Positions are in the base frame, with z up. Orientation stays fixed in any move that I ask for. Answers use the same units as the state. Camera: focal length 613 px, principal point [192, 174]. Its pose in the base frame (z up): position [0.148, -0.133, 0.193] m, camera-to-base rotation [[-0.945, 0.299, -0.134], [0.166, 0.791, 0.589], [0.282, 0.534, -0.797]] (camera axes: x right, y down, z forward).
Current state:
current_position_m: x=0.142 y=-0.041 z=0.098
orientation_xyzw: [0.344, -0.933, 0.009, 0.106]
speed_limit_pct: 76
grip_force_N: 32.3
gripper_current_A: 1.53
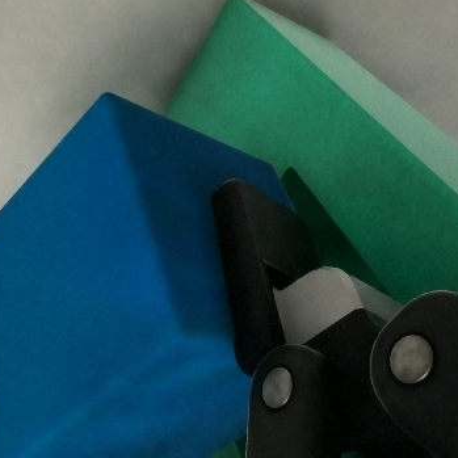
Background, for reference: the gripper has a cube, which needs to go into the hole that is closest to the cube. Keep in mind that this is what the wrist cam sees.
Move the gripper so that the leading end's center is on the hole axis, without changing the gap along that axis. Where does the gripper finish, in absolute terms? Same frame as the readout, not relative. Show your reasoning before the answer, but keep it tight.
Now at x=0.142 y=-0.041 z=0.098
Move by x=-0.002 y=-0.002 z=0.003
x: 0.142 - 0.002 = 0.140
y: -0.041 - 0.002 = -0.043
z: 0.098 + 0.003 = 0.101
=> x=0.140 y=-0.043 z=0.101
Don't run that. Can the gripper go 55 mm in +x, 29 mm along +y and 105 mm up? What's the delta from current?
x=0.055 y=0.029 z=0.105
